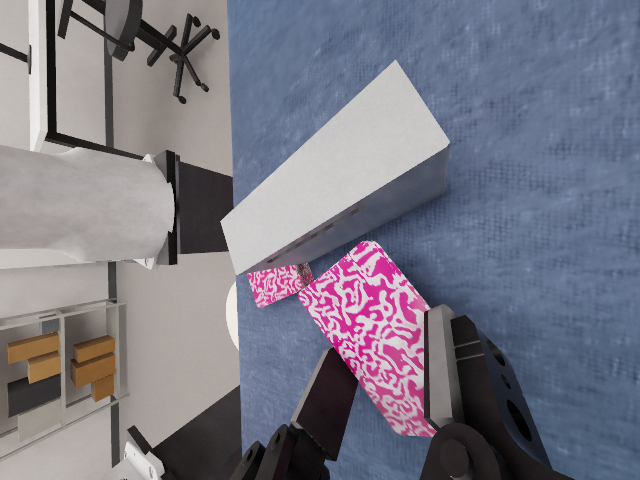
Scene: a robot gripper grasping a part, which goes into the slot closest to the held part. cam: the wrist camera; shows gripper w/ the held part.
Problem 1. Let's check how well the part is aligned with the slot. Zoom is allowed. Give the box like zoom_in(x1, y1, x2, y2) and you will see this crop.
zoom_in(190, 120, 520, 450)
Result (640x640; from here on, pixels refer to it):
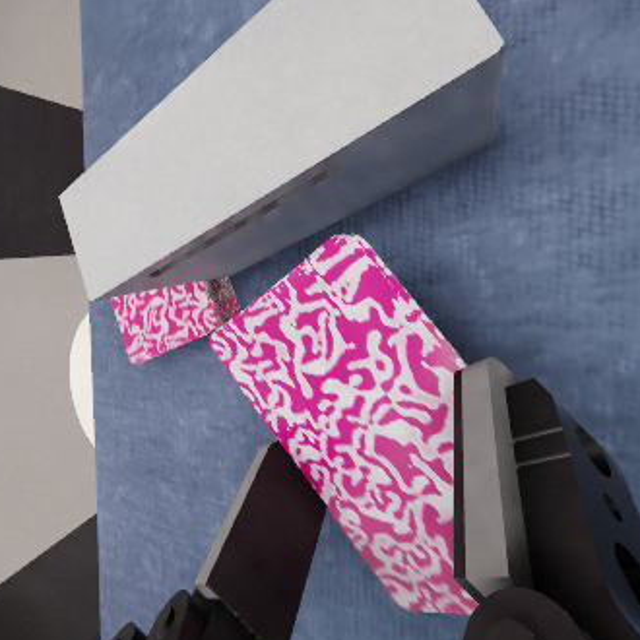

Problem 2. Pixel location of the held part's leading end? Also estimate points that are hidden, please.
(265, 290)

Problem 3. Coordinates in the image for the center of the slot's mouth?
(230, 230)

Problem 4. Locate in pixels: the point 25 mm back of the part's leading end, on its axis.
(329, 371)

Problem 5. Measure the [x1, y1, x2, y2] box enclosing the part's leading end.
[205, 224, 346, 339]

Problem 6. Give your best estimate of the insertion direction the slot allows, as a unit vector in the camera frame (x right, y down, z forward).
[-0.37, -0.90, 0.22]

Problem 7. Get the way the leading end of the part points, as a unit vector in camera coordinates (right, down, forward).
[-0.62, -0.77, 0.14]

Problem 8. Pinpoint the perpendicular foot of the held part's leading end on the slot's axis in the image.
(255, 292)

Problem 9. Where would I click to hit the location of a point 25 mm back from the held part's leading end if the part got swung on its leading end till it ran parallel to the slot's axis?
(304, 387)

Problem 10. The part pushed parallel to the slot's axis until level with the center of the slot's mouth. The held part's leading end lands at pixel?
(241, 233)

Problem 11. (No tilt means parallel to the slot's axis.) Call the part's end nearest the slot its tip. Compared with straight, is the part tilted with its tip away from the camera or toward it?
It's tilted with its tip toward the camera.

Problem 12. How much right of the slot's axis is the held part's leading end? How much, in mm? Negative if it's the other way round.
2.3

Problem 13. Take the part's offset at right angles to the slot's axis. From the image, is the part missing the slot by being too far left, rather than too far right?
No

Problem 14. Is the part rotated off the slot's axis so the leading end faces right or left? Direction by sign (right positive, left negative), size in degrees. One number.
-17

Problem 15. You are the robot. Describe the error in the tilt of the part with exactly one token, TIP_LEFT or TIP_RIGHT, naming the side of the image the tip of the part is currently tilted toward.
TIP_LEFT

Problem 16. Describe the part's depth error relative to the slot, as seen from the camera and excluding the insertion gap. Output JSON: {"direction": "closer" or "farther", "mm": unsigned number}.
{"direction": "farther", "mm": 7.4}

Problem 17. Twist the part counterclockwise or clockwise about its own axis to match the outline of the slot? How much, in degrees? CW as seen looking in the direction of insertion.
11° clockwise

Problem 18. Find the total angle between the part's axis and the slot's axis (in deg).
17
